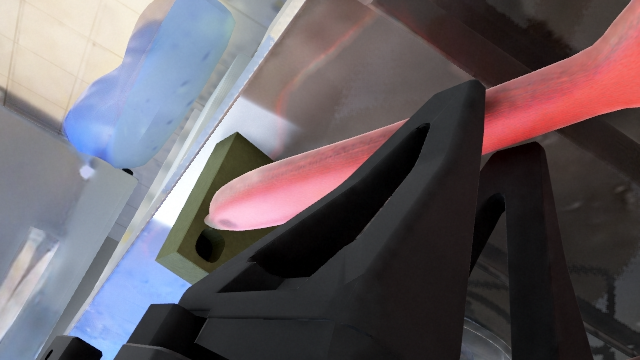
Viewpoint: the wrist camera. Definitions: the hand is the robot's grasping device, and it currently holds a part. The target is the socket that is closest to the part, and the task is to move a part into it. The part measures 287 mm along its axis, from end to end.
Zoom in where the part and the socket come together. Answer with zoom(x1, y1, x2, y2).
zoom(150, 160, 290, 300)
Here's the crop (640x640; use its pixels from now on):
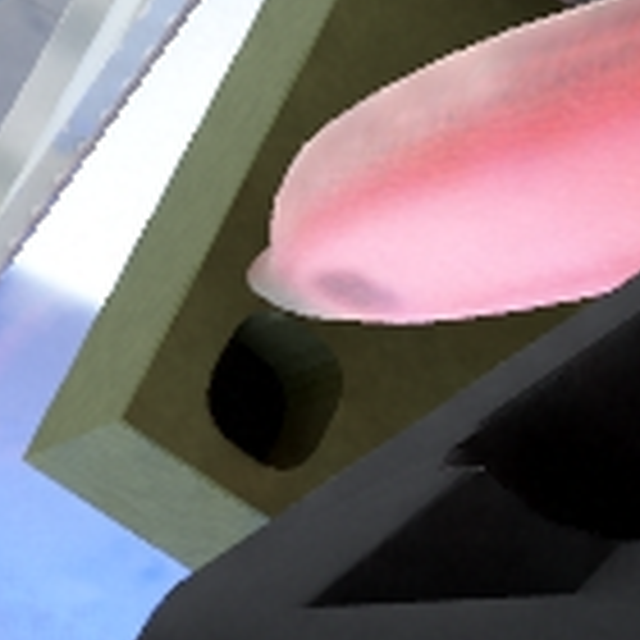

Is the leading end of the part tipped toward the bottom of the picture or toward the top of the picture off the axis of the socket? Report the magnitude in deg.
up, 2°

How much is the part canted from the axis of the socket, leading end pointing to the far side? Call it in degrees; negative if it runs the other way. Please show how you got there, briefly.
If it were straight, the part would be seen about 35° from end-on
It's seen about 28° from end-on
Its tail end leans 35 - 28 = 7° to the near side, so its leading end points to the far side
So: 7

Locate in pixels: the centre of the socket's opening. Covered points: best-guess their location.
[276, 389]

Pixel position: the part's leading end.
[270, 276]

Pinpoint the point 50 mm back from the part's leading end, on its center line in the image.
[542, 179]

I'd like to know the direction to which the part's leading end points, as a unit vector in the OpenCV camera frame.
[-0.58, 0.21, 0.79]

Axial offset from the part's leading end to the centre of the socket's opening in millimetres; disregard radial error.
3.1 mm

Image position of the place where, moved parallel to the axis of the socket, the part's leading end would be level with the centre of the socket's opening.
[253, 284]
